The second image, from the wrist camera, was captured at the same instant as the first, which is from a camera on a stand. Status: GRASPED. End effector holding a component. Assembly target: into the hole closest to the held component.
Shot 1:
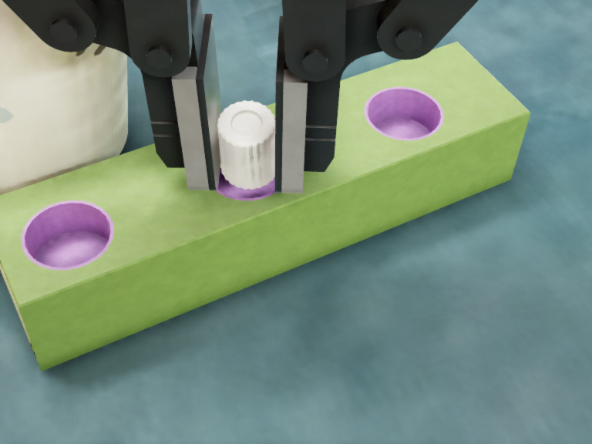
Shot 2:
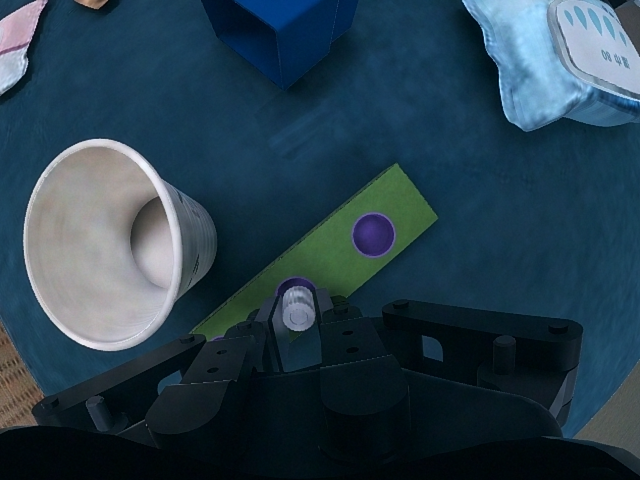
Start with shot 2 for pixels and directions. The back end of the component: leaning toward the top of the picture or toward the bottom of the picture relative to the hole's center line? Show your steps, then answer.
Leading end at (298, 300)
10 mm back along its center line: (298, 309)
If it were straight, that would be at (298, 305)
The difference has a component of 3.7 px toward the bottom of the picture
At about 2.17 px/mm, that's 3.7 / 2.17 = 1.7 mm
Its back end leans asin(1.7 / 10) = 10° that way, so its leading end points toward the top of the picture
Answer: Down
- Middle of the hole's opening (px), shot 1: (247, 169)
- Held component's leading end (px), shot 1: (250, 165)
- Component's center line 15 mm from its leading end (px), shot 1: (247, 129)
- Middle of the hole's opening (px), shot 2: (296, 298)
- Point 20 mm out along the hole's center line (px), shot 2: (296, 310)
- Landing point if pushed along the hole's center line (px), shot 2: (298, 299)
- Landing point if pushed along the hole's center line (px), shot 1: (250, 170)
